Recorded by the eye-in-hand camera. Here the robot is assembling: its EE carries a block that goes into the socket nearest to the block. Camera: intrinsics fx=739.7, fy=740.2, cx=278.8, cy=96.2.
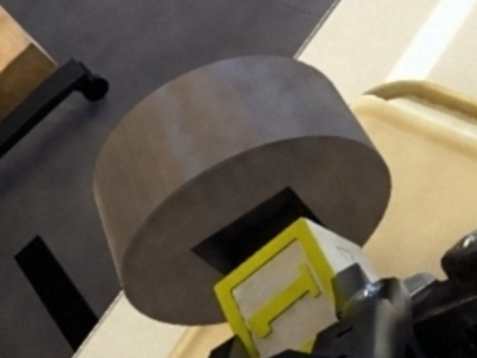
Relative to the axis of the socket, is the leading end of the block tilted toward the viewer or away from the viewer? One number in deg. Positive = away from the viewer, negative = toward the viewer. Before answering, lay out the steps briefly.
If it were straight, the block would be seen about 61° from end-on
It's seen about 64° from end-on
Its back end leans 64 - 61 = 3° away from the viewer, so its leading end points toward the viewer
=> -3
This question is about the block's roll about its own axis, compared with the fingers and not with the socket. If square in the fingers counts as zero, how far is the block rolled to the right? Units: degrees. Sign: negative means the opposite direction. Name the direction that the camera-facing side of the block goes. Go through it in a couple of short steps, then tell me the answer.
Across its leading end, its midline runs from (248, 297) to (332, 231)
Square in the fingers, that would run from (241, 294) to (337, 236)
So it's rolled about 14° to the left
=> -14
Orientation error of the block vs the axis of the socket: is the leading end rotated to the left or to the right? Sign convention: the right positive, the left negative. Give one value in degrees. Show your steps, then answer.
Leading end at (289, 265)
10 mm back along its center line: (306, 298)
If it were straight, that would be at (305, 297)
The difference has a component of 0.7 px to the right
At about 4.04 px/mm, that's 0.7 / 4.04 = 0.2 mm
Its back end leans asin(0.2 / 10) = 1° that way, so its leading end points to the left
=> -1
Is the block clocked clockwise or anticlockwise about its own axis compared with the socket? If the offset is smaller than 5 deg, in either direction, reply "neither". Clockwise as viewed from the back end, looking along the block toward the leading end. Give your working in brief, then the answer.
Across its leading end, its midline runs from (248, 297) to (332, 231)
Matched to the socket, that would run from (243, 295) to (336, 234)
So it's rolled about 11° anticlockwise
=> Anticlockwise
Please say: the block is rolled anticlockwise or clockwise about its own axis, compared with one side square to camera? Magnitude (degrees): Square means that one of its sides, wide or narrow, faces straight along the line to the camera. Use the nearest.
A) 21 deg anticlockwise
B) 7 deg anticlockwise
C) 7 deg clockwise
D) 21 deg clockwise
A
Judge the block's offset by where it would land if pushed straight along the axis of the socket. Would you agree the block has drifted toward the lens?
Yes
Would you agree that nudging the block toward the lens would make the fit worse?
Yes
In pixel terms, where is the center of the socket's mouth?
(264, 241)
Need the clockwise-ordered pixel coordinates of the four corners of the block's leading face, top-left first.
(213, 287), (302, 216), (359, 245), (279, 307)
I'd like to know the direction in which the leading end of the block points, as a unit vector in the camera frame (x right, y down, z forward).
[-0.41, -0.67, 0.62]
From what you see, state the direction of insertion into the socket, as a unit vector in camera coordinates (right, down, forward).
[-0.38, -0.66, 0.65]
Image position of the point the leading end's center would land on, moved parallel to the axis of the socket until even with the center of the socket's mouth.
(266, 217)
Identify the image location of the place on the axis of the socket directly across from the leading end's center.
(286, 288)
